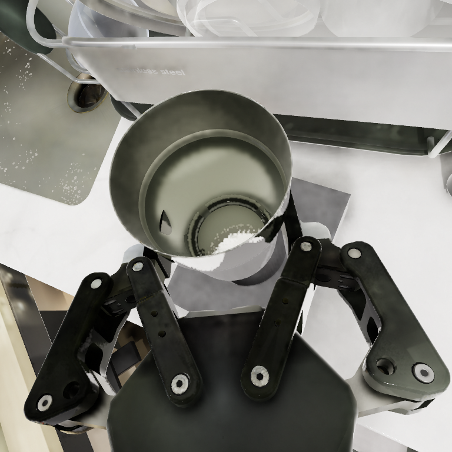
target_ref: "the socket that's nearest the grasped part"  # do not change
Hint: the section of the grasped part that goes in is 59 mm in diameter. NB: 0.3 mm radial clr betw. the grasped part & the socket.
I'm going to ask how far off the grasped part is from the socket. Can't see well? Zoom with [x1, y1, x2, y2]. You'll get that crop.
[90, 100, 330, 340]
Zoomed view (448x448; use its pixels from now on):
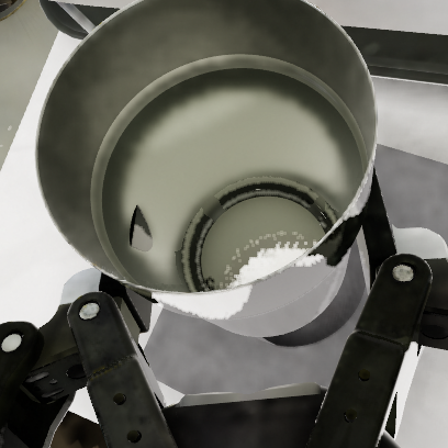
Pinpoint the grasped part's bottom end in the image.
[264, 257]
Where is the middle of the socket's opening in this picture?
[291, 270]
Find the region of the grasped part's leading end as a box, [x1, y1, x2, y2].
[191, 187, 341, 332]
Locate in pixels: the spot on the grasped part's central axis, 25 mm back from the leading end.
[254, 235]
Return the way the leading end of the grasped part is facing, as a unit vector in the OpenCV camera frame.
[0.15, 0.30, 0.94]
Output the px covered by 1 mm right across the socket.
2.5
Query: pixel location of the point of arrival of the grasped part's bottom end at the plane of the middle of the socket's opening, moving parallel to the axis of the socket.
[285, 272]
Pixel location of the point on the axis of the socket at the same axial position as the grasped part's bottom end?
[271, 254]
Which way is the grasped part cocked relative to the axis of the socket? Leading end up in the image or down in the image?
down
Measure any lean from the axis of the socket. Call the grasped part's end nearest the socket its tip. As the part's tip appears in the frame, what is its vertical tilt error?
Tip tilted down
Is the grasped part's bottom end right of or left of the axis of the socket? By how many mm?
2.5 mm left
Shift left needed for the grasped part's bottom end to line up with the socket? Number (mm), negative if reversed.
-2.5
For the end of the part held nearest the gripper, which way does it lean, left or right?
right
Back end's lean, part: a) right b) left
a
